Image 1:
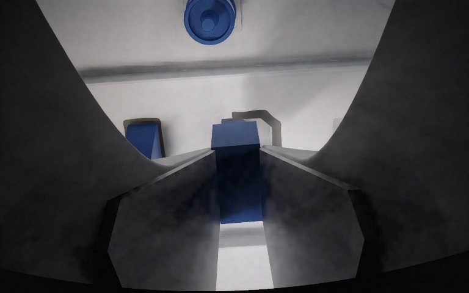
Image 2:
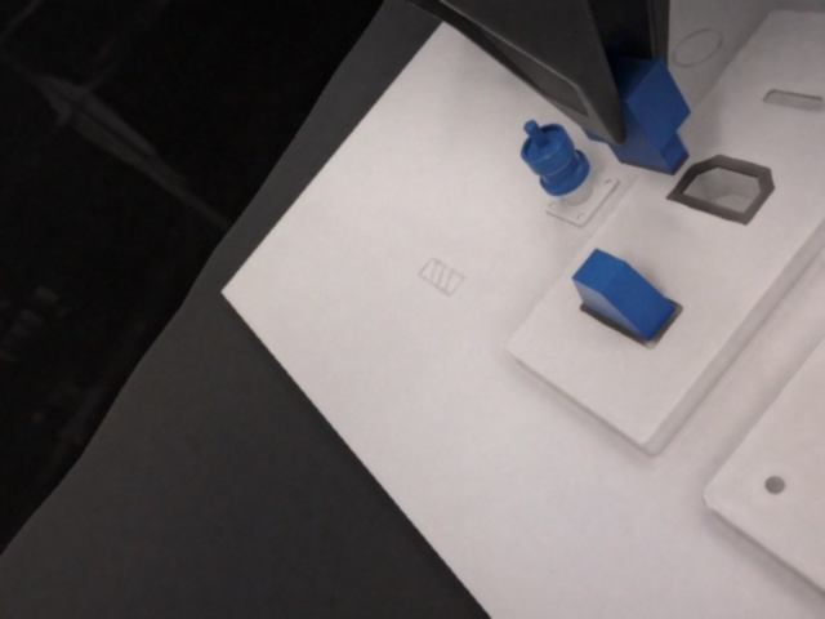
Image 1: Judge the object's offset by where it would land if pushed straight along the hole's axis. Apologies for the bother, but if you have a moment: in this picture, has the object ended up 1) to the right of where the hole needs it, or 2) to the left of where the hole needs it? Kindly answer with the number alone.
2
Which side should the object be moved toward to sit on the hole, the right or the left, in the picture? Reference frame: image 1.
right
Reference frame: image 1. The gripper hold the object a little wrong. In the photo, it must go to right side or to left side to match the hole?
Right side
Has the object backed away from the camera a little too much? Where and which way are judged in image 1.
No
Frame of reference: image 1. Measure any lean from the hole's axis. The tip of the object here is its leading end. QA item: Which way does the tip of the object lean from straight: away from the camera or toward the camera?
The tip leans 2° away from the camera.
